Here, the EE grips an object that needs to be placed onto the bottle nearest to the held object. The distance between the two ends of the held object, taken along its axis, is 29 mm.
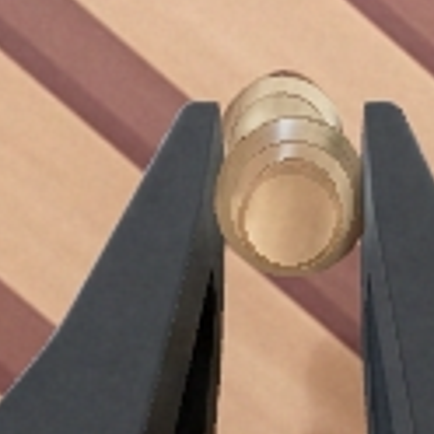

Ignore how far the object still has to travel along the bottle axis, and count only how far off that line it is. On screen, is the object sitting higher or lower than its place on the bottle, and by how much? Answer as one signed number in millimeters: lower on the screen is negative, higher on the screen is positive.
-3.6 mm

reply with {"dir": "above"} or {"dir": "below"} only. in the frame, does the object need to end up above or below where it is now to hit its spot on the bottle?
{"dir": "above"}

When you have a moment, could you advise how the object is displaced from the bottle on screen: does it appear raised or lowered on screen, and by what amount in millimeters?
Lowered, 3.6 mm

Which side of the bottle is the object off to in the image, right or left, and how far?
Right, 1.5 mm

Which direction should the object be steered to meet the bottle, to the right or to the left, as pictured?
It should be steered to the left.
